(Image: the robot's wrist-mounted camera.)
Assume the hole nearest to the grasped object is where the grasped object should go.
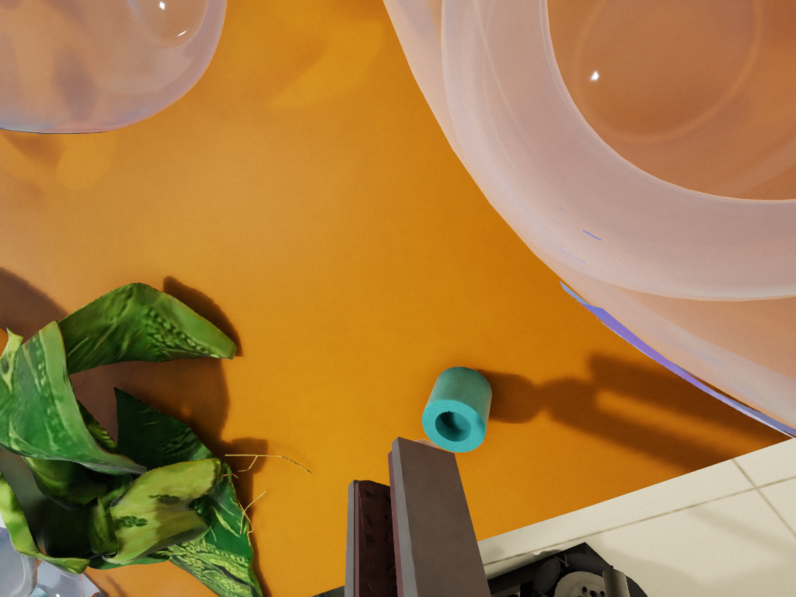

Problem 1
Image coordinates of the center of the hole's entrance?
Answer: [452, 426]

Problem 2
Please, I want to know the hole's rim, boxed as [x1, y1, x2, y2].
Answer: [435, 411, 471, 441]

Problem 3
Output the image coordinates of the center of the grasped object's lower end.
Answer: [425, 451]

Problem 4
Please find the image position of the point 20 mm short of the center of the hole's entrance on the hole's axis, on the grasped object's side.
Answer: [441, 465]

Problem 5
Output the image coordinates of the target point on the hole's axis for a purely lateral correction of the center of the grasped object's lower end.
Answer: [440, 468]

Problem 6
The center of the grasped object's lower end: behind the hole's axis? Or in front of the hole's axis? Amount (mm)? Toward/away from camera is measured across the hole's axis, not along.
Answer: In front, 4.8 mm

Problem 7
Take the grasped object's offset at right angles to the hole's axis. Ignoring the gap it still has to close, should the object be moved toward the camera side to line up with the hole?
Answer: No

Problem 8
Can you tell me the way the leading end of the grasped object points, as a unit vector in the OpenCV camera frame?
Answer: [0.32, -0.35, 0.88]

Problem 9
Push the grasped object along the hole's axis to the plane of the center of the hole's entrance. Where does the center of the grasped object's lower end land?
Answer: [439, 411]

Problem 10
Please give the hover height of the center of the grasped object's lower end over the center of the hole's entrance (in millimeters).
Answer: 21.5 mm

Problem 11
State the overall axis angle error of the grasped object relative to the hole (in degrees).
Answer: 1°
